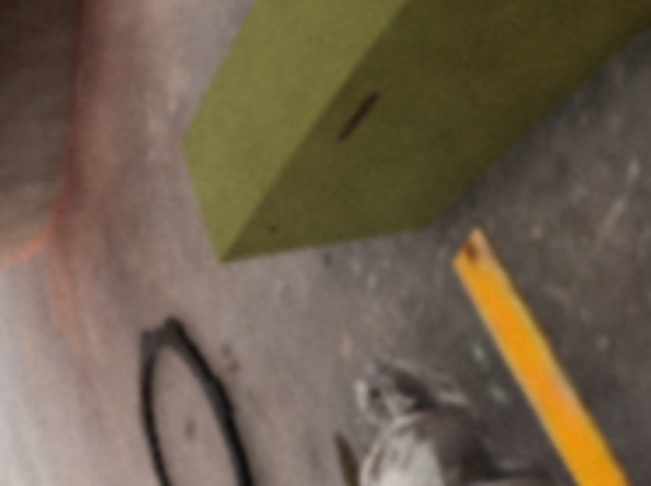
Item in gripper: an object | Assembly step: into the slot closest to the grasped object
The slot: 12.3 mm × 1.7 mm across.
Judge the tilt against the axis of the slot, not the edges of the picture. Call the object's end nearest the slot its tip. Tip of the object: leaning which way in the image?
Left
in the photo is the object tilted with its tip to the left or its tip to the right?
left
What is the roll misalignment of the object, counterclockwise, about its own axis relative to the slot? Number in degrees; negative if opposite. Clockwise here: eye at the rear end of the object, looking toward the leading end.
13
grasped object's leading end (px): (466, 243)
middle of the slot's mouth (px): (357, 117)
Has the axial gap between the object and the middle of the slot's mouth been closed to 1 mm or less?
no
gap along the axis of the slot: 25.2 mm
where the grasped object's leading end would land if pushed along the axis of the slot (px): (402, 96)
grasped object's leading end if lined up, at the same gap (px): (418, 266)
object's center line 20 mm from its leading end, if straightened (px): (525, 372)
